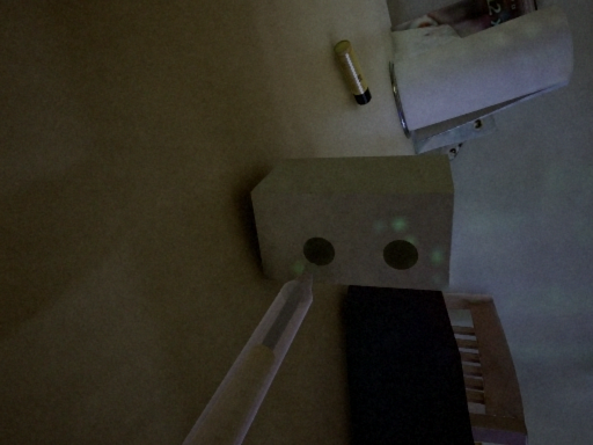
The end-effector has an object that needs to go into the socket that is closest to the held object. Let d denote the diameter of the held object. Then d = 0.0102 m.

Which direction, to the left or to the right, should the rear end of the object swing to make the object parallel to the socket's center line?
Right
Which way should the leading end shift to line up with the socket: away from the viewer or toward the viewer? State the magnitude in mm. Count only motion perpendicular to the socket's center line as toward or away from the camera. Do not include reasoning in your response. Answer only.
Away, 0.5 mm
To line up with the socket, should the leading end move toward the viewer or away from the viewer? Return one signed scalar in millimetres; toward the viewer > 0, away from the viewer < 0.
-0.5
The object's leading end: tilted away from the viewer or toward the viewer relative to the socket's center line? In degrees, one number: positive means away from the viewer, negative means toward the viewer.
1
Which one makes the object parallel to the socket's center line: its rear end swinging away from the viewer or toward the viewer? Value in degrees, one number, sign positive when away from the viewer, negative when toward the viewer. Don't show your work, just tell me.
1
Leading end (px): (311, 269)
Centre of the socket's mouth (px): (318, 251)
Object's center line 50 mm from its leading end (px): (253, 371)
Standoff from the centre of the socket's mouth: 12.9 mm
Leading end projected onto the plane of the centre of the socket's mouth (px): (319, 250)
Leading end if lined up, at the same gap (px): (310, 270)
